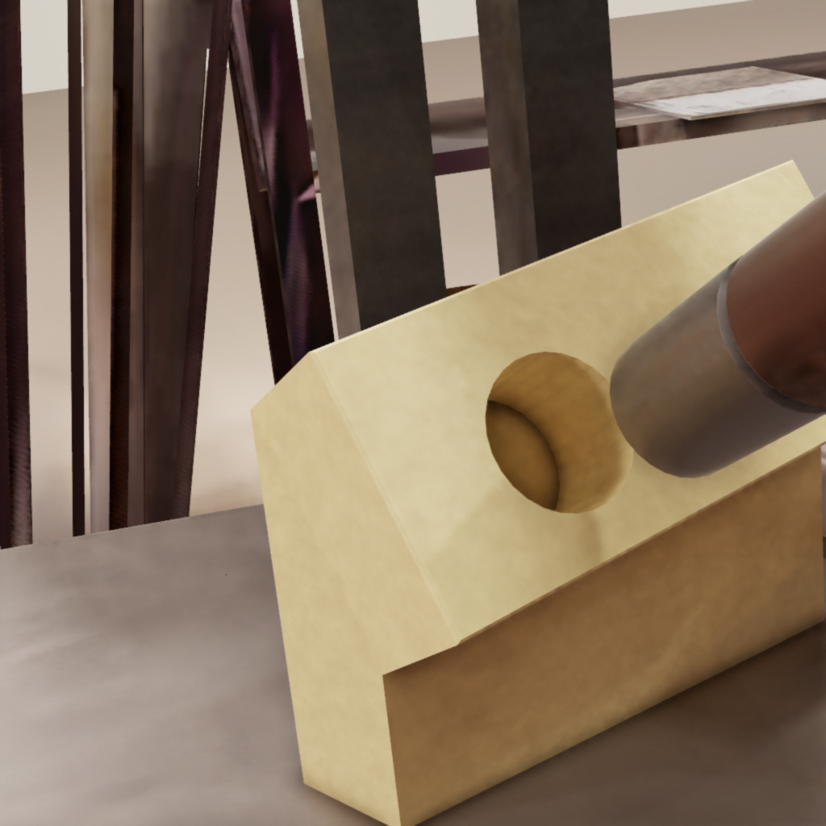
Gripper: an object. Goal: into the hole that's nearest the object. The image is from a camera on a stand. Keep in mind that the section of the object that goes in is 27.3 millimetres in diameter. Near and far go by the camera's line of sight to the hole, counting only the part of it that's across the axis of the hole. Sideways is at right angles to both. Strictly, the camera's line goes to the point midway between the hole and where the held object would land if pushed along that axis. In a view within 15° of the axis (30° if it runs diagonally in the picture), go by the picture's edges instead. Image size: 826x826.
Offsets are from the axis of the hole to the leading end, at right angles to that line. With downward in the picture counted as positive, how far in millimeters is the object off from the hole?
+6.3 mm

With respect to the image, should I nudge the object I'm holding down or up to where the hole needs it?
up

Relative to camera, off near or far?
Far

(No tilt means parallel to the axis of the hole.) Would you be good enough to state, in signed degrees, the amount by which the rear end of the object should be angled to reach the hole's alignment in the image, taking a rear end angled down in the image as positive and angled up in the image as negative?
+3°

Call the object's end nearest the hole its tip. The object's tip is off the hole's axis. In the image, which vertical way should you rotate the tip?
Up

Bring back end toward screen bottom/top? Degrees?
Toward screen bottom, 3°
